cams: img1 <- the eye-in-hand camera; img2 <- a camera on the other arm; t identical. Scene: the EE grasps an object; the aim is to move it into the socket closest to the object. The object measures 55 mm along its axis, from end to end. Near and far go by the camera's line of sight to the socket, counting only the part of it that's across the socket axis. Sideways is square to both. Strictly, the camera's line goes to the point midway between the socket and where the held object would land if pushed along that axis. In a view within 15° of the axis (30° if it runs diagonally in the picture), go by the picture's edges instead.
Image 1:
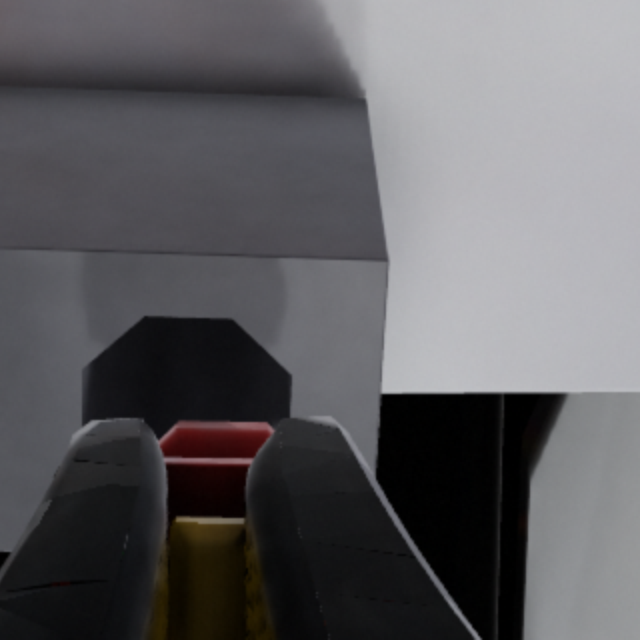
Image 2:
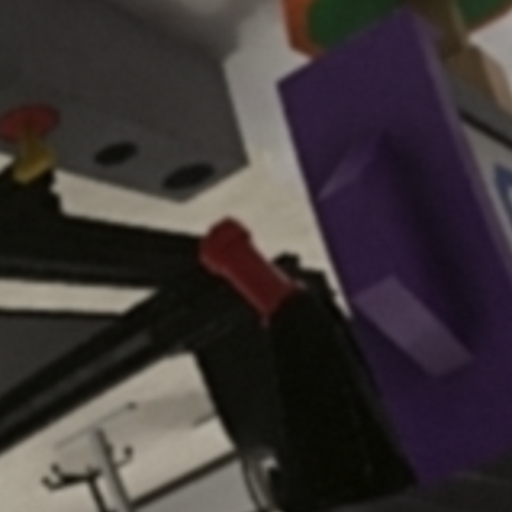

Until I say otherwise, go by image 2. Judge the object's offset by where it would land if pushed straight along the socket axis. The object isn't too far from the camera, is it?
Yes, it is.
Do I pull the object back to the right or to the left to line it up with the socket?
left
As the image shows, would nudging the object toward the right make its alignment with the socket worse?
Yes
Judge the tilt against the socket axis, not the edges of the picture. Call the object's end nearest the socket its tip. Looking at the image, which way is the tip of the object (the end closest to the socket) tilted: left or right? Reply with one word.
left
